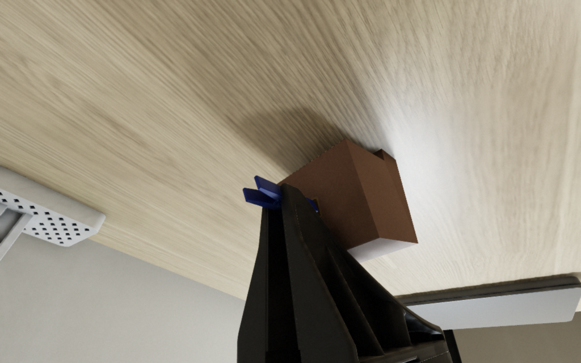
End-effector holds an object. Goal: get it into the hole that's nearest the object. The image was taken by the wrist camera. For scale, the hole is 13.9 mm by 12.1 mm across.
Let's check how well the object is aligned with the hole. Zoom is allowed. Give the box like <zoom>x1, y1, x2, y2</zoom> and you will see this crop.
<zoom>250, 150, 380, 280</zoom>
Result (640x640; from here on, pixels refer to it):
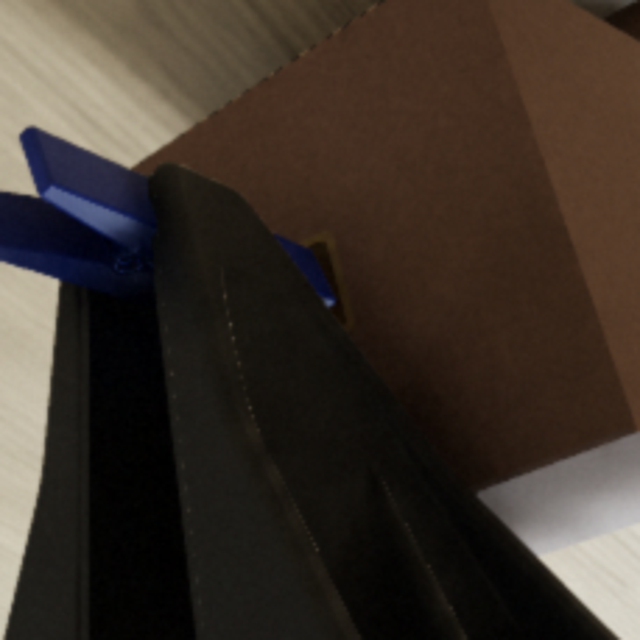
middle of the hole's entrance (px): (294, 304)
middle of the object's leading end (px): (298, 298)
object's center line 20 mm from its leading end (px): (182, 255)
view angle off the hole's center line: 41°
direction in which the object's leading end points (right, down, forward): [0.66, 0.30, 0.69]
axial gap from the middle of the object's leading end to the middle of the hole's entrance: 6.9 mm
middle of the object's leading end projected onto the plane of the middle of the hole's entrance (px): (335, 307)
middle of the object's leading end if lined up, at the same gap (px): (256, 296)
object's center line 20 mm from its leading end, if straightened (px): (174, 272)
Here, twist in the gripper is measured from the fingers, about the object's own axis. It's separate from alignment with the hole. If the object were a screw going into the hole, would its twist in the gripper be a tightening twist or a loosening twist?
It would be a loosening twist of 18 degrees.
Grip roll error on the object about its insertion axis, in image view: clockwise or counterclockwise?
counterclockwise
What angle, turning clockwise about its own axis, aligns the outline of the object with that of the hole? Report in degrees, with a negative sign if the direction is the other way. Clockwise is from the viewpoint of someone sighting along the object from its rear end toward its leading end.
+15
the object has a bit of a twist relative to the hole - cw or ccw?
ccw
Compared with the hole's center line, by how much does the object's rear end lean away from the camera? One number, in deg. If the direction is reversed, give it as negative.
-1
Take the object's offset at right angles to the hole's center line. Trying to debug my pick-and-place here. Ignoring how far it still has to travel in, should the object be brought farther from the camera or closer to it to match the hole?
Farther
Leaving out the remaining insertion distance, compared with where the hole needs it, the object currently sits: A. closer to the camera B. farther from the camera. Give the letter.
A
